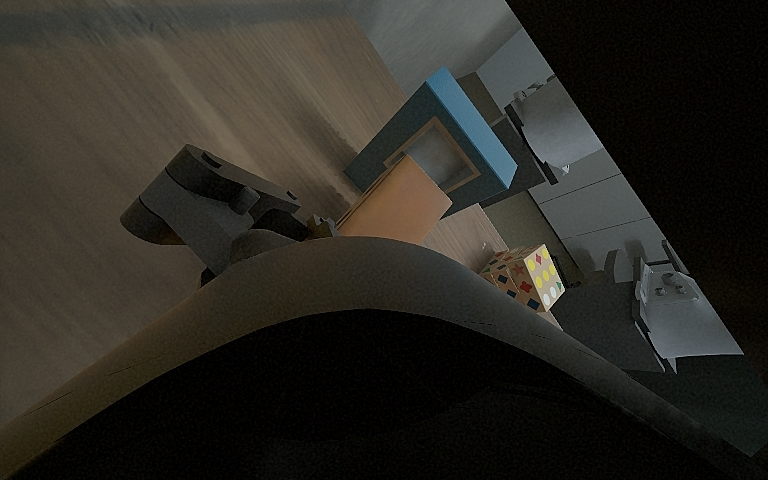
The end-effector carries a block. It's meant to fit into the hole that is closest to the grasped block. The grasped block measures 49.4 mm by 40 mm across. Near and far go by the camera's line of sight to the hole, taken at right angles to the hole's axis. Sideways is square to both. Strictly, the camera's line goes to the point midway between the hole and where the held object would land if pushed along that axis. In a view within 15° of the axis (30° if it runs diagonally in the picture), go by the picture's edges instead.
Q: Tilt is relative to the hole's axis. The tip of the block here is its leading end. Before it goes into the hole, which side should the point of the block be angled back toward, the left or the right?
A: It should be angled back toward the left.

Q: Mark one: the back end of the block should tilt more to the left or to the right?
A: right

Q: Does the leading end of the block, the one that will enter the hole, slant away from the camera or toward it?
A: toward

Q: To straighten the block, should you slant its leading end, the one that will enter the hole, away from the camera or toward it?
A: away
